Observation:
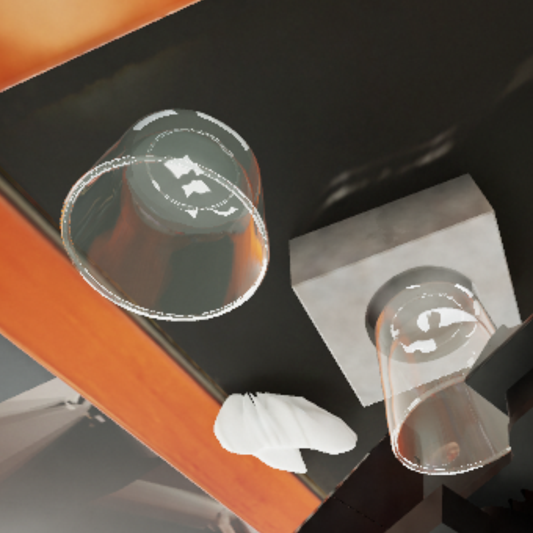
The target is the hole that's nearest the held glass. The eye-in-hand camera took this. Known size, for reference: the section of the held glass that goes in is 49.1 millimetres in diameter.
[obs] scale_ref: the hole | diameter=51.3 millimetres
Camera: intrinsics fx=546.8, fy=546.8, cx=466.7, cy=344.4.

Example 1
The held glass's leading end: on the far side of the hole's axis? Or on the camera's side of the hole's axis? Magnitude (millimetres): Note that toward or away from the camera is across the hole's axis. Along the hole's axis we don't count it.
0.4 mm to the camera's side

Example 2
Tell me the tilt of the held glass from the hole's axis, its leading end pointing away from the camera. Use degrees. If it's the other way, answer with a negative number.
-5

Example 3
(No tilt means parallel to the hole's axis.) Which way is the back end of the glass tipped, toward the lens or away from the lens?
Away from the lens

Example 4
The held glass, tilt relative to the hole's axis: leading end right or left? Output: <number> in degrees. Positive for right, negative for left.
-1

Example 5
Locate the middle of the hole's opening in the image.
[424, 317]

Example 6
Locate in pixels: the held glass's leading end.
[427, 322]

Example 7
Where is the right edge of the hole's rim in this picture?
[480, 297]

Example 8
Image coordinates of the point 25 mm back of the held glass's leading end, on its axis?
[443, 363]

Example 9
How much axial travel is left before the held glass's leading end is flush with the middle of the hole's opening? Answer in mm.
4.2 mm

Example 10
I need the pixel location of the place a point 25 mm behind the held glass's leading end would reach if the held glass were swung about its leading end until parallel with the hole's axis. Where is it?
[440, 360]

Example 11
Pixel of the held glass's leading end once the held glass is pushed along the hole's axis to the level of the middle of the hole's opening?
[425, 316]
